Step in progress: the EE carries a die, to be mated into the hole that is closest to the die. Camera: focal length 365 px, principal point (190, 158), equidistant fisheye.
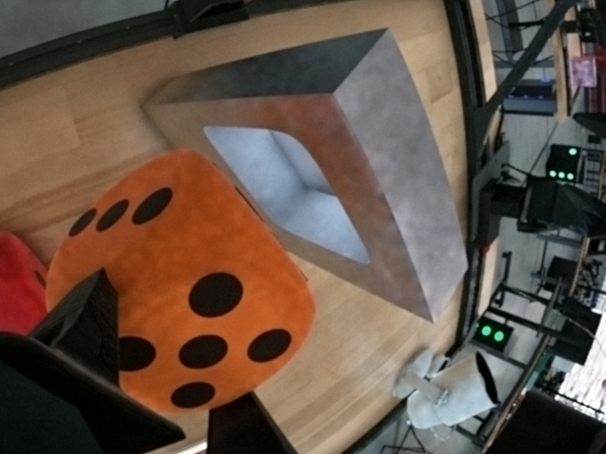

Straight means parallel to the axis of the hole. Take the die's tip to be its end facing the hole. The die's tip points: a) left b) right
b
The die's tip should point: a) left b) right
a
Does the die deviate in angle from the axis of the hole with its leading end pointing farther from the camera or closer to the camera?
closer
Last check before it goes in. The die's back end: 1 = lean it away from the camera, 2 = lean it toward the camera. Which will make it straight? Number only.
2
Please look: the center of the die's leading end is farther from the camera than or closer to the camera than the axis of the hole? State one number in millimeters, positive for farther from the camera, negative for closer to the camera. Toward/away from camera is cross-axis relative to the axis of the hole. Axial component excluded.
-26
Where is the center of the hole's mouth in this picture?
(283, 193)
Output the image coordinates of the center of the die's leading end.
(260, 220)
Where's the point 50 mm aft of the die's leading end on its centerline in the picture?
(163, 294)
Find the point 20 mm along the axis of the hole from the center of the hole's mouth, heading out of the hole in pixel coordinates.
(256, 222)
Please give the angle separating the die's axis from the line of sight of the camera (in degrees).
88°
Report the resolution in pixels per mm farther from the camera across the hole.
0.7
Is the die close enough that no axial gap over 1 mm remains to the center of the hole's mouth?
no
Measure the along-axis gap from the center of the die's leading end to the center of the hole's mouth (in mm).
24 mm
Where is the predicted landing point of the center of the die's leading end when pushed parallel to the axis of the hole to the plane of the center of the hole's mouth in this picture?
(297, 179)
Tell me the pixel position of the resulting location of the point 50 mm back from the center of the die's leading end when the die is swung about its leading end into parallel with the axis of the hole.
(172, 311)
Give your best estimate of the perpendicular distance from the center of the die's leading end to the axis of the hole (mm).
26 mm
